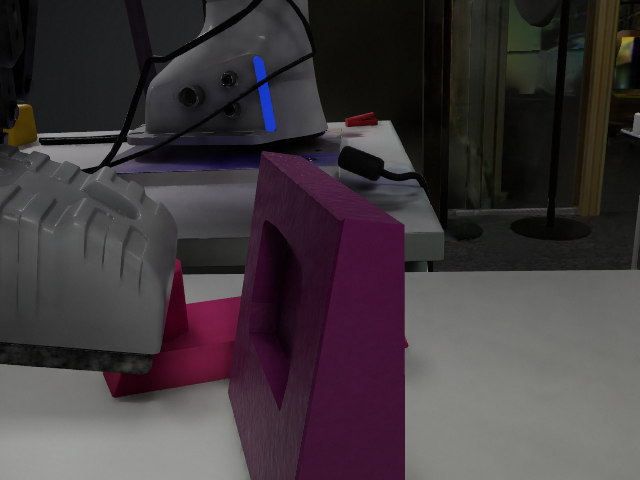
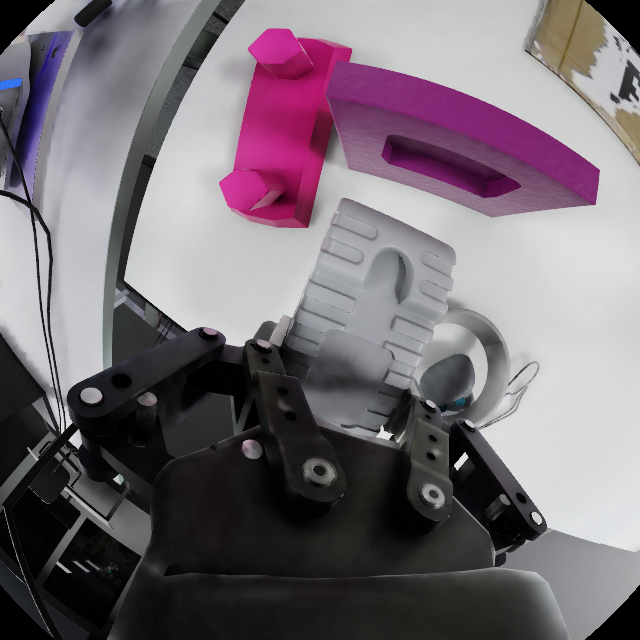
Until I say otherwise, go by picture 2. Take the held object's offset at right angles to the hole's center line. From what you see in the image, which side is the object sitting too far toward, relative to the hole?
The left
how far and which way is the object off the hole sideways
15.8 mm left
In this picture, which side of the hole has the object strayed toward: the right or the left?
It has strayed toward the left.
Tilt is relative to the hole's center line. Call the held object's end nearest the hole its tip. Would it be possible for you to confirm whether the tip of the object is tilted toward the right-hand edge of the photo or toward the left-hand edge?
It is tilted toward the right-hand edge.
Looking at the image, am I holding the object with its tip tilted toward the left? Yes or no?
No
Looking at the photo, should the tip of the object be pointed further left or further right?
It should be pointed further left.
